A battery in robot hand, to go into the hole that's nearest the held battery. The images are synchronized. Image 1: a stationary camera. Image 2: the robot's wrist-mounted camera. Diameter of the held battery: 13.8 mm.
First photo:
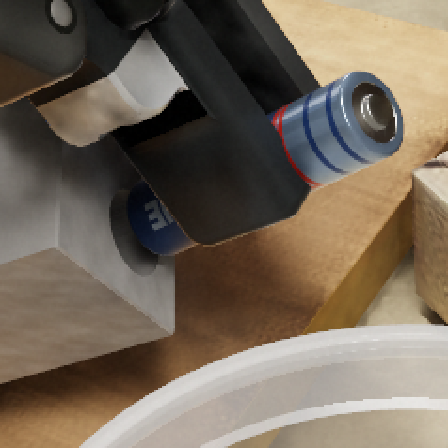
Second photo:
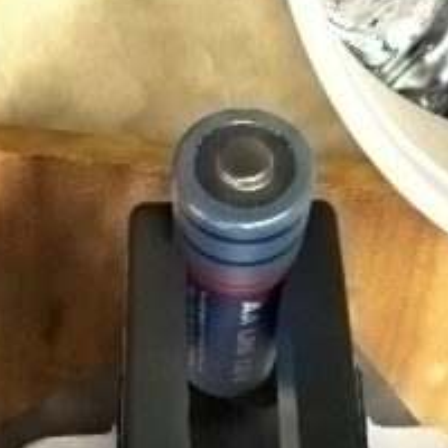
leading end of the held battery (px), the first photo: (156, 218)
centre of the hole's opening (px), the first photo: (134, 232)
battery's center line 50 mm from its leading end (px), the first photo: (378, 110)
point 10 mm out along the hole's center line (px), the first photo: (186, 216)
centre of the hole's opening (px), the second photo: (259, 362)
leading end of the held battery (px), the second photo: (226, 352)
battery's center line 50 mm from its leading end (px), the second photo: (245, 159)
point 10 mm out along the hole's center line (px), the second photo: (249, 323)
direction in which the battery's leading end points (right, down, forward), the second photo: [0.01, 0.46, 0.89]
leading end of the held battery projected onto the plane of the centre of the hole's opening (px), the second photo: (229, 361)
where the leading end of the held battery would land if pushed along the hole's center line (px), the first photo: (144, 221)
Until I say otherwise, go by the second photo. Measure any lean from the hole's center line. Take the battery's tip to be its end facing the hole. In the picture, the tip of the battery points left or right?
left
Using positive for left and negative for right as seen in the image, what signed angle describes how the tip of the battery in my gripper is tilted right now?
9°
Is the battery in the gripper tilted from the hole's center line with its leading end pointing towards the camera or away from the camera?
away
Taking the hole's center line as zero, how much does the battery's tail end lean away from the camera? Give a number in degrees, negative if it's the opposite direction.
-15
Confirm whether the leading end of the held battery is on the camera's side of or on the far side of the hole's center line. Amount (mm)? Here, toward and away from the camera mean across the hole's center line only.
far side, 1.8 mm
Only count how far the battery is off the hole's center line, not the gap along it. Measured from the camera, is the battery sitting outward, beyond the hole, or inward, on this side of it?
Outward
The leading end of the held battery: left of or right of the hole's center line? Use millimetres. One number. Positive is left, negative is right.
4.2
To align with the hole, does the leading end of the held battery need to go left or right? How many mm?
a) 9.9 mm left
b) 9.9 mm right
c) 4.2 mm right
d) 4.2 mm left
c
